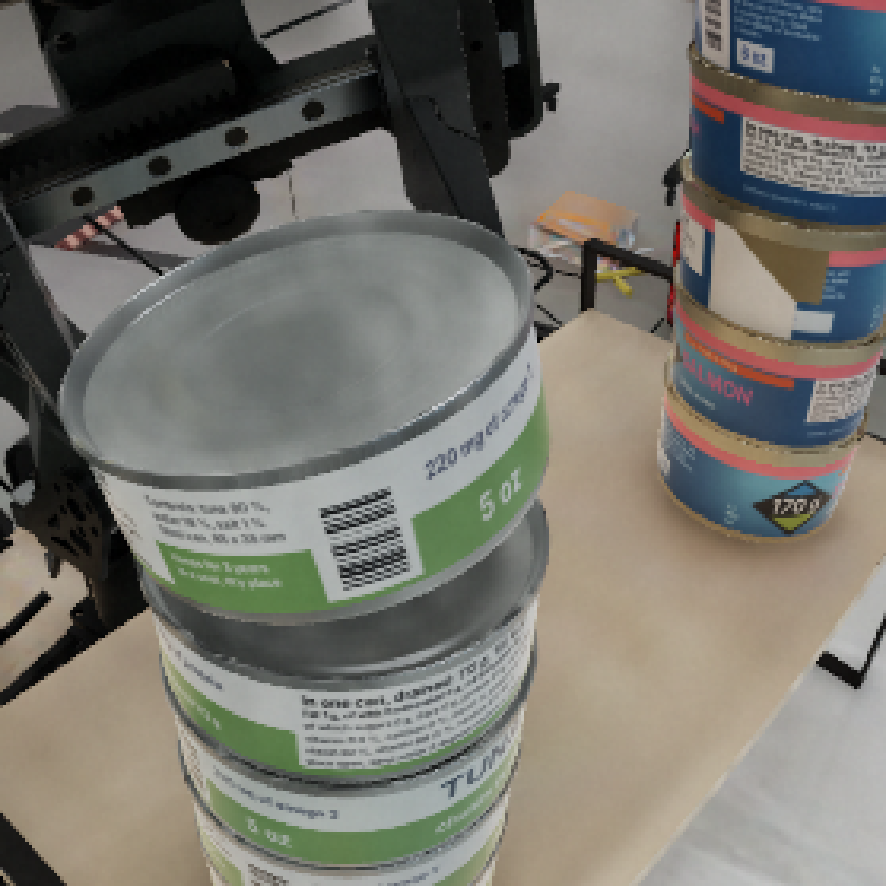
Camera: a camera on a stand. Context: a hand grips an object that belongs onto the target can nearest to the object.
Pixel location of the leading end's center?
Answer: [337, 475]

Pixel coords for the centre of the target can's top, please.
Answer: [341, 523]

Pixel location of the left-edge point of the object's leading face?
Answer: [141, 519]

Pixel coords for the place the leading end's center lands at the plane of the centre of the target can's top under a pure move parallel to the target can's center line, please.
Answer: [341, 538]

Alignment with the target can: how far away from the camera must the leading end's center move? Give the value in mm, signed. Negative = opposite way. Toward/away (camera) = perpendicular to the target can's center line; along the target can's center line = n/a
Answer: +4.4

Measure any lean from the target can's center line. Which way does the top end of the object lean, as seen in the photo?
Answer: Left

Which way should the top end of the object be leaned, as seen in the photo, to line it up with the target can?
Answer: Right
